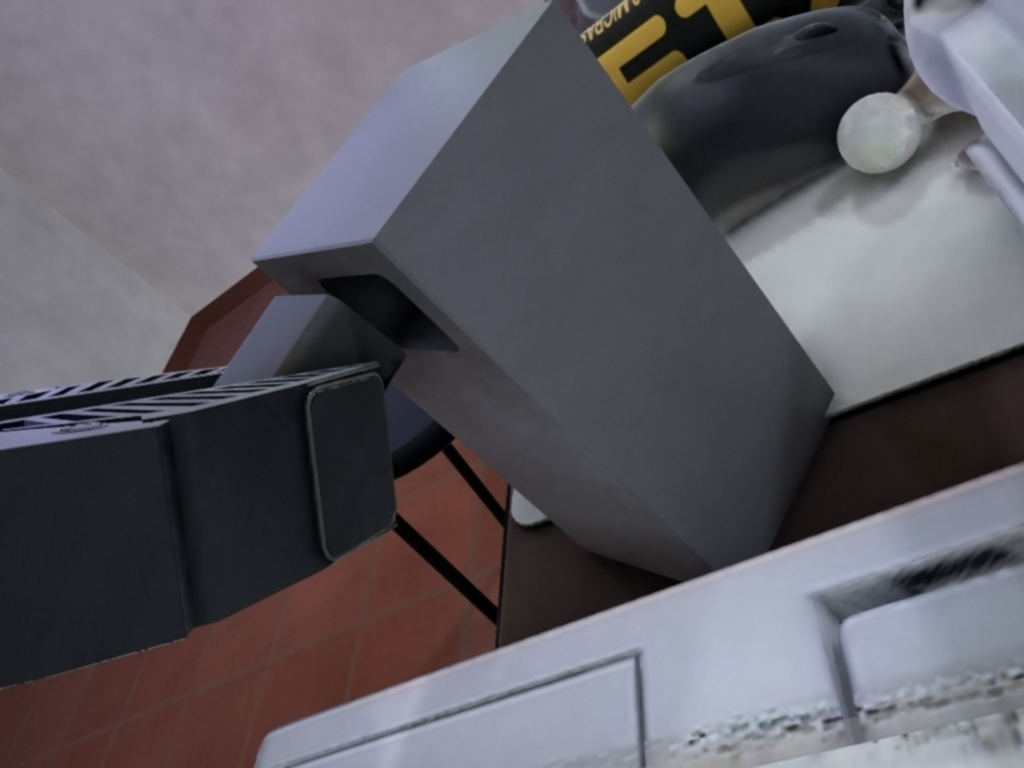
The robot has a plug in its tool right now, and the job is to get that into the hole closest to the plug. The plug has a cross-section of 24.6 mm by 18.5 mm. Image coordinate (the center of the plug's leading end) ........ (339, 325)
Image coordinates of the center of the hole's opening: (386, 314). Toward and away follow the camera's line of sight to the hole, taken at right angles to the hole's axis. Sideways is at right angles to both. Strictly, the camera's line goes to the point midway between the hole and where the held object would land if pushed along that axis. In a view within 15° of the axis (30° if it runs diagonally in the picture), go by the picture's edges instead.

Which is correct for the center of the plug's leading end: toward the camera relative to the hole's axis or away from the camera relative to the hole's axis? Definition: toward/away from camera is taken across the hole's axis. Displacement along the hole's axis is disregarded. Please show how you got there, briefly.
Leading end at (339, 325), hole at (386, 314)
Gap along the axis ≈ 5.3 mm
Pushed straight in, it lands at (356, 302)
Its miss has a component of 8.0 px away from the camera
Scale that way ≈ 1.71 px/mm
Offset = 8.0 / 1.71 = 4.7 mm
=> Away

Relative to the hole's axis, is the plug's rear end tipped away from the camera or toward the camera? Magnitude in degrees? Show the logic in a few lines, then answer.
If it were straight, the plug would be seen about 75° from end-on
It's seen about 75° from end-on
Its rear end leans 75 - 75 = 0°
=> 0°

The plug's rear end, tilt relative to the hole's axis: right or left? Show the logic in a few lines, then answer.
Leading end at (339, 325)
10 mm back along its center line: (309, 373)
If it were straight, that would be at (306, 370)
The difference has a component of 4.0 px right
At about 5.89 px/mm, that's 4.0 / 5.89 = 0.7 mm
Its rear end leans asin(0.7 / 10) = 4° that way, so its leading end points left
=> Right

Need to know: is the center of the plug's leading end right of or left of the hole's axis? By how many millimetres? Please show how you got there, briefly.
Leading end at (339, 325), hole at (386, 314)
Gap along the axis ≈ 5.3 mm
Pushed straight in, it lands at (356, 302)
Its miss has a component of 31.1 px left
Scale that way ≈ 5.75 px/mm
Offset = 31.1 / 5.75 = 5.4 mm
=> 5.4 mm left

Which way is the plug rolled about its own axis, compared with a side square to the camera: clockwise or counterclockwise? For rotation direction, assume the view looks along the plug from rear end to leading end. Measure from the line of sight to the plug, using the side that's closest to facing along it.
Clockwise

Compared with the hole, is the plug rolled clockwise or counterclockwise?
Clockwise
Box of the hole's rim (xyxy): [313, 272, 465, 352]
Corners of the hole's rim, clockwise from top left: (313, 279), (382, 272), (465, 352), (389, 348)
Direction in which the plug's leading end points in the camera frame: [0.46, -0.84, 0.29]
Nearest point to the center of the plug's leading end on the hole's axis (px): (369, 338)
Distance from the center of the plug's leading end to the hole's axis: 7.2 mm
